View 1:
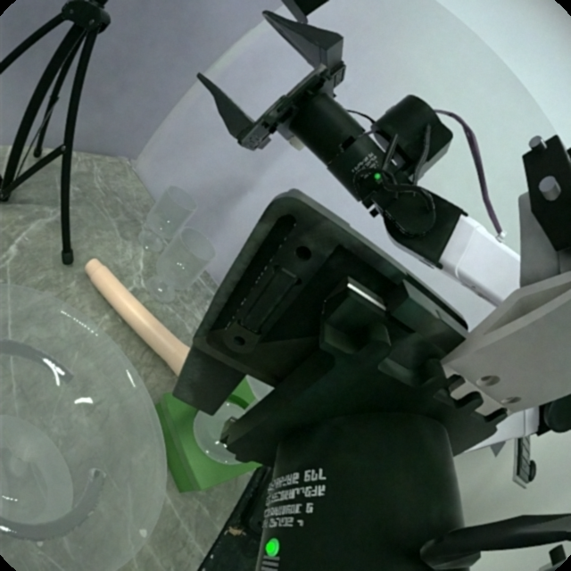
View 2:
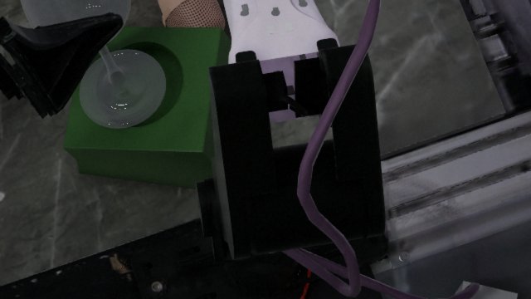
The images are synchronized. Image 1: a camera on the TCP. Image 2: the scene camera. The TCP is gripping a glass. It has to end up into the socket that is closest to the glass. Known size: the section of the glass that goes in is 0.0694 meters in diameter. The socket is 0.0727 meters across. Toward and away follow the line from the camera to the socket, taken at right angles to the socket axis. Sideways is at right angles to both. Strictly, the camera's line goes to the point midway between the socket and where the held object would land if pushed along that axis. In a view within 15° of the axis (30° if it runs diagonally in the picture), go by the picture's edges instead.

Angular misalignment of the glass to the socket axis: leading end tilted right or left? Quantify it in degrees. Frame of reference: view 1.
left, 1.3 degrees
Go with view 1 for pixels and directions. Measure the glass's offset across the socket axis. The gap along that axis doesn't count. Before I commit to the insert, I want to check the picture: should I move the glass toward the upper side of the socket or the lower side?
Move it toward the upper side in the picture.
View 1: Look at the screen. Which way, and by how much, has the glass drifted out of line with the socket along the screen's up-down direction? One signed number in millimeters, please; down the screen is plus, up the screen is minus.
+12.1 mm
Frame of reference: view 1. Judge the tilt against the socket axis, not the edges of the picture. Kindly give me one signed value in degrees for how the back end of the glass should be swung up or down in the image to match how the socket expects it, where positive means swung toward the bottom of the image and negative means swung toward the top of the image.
+8.4°
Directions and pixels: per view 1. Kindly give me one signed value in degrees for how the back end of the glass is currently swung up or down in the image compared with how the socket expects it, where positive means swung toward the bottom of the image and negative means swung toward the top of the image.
-8.4°
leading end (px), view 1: (226,432)
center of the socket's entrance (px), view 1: (228,424)
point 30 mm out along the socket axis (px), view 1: (238,417)
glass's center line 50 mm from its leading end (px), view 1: (246,413)
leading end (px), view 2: (123,90)
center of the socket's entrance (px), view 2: (139,84)
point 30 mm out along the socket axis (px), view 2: (126,69)
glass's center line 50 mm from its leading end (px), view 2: (107,58)
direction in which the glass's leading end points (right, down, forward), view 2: [0.17, 0.45, 0.88]
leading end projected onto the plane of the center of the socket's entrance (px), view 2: (126,94)
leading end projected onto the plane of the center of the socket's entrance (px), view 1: (223,434)
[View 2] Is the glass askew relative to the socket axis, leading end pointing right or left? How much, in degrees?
left, 8.5 degrees
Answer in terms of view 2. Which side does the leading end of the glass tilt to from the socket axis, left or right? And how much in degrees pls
left, 8.5 degrees
